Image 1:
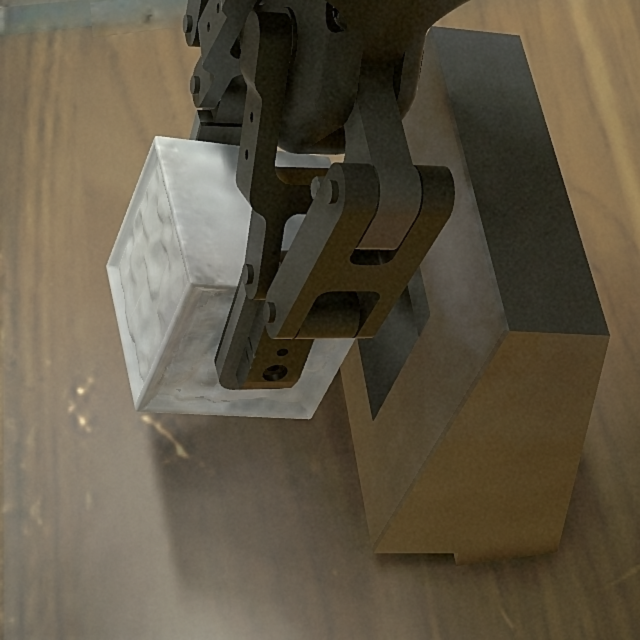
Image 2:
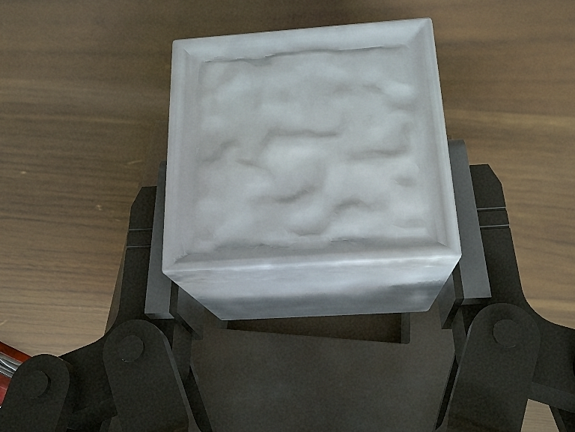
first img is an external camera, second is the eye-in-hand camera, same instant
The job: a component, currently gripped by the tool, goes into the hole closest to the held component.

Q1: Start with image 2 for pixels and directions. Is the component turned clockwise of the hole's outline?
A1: No.

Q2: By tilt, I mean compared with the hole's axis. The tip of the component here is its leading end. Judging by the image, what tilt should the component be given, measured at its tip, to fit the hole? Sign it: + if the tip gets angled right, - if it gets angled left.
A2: -4°

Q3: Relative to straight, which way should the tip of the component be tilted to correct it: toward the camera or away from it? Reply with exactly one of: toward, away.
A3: toward
